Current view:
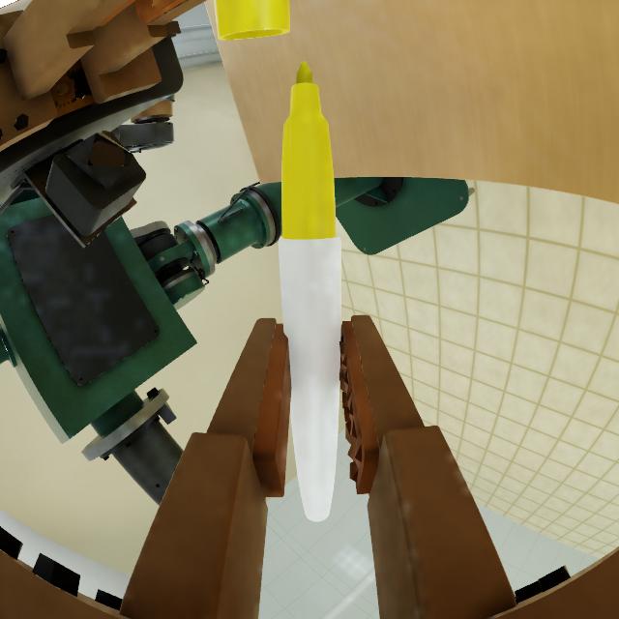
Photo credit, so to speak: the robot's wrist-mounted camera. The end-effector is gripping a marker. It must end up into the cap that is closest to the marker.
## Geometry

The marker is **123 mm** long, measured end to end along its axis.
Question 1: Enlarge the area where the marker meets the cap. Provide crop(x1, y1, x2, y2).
crop(220, 0, 480, 260)
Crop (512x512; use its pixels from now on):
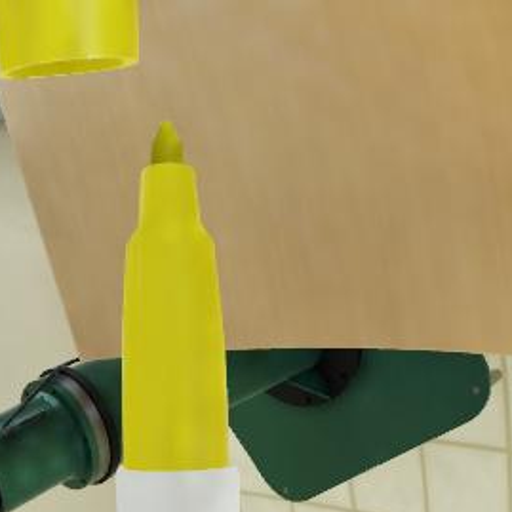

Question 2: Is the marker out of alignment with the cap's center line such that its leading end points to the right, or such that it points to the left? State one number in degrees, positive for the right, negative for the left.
2.1

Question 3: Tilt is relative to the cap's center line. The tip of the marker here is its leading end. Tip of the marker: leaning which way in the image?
Right

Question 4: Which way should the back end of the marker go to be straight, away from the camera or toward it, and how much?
Away from the camera, 26.0 degrees.

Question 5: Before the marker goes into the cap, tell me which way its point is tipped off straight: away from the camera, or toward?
Away

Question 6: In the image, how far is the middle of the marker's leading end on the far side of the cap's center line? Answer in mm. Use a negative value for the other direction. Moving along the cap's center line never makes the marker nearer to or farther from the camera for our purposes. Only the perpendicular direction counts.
3

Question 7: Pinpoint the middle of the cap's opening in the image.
(67, 67)

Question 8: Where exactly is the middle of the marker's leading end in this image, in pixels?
(166, 122)

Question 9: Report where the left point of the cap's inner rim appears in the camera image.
(6, 76)

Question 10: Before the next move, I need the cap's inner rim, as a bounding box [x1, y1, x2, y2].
[6, 57, 130, 77]

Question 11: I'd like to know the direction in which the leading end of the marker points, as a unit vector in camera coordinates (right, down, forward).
[-0.03, -0.94, -0.33]

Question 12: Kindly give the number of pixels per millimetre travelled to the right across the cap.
10.8

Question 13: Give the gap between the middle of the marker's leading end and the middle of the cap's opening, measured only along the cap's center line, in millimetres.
7

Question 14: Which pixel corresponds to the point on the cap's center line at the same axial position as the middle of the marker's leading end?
(72, 128)

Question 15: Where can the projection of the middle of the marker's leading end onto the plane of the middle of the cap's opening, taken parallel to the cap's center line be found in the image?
(163, 63)
